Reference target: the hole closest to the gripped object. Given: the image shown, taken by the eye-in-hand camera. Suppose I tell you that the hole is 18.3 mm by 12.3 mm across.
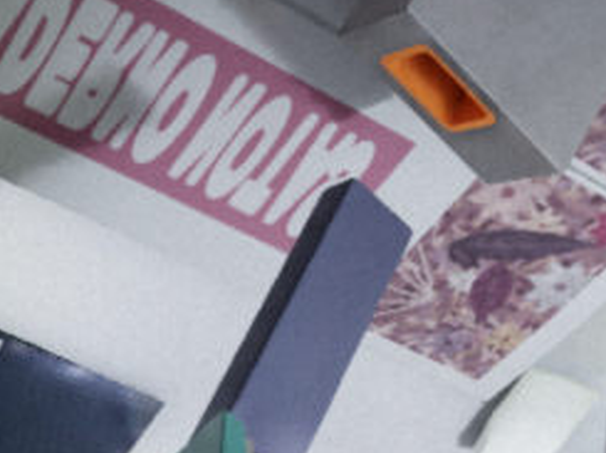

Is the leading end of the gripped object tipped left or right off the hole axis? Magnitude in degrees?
left, 3°

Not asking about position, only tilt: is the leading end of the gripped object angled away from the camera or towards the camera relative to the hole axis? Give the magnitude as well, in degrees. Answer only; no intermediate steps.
away, 8°

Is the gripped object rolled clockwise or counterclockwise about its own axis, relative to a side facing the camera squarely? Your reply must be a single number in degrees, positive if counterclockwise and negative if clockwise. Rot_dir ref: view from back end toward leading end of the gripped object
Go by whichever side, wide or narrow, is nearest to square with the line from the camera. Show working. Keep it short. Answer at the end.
Across its leading end, its midline runs from (337, 181) to (399, 237)
Square to the camera, that would run from (329, 189) to (409, 229)
So it's rolled about 26° clockwise
=> -26

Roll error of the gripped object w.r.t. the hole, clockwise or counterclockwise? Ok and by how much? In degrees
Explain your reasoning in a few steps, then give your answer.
Across its leading end, its midline runs from (337, 181) to (399, 237)
Matched to the hole, that would run from (339, 180) to (398, 237)
So it's rolled about 3° counterclockwise
=> counterclockwise, 3°

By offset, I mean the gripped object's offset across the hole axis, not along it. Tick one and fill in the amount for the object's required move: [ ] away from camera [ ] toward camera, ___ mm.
Away from camera, 2.5 mm

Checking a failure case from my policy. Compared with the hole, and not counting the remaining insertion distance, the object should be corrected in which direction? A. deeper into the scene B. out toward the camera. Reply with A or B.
A

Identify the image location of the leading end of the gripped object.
(369, 209)

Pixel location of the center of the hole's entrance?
(438, 90)

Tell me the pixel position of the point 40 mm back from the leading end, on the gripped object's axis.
(275, 393)

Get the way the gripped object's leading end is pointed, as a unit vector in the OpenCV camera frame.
[0.42, -0.79, 0.44]

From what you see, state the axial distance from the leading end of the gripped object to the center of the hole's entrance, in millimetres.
29.4 mm

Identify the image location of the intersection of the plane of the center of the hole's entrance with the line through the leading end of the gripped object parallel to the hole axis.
(443, 85)
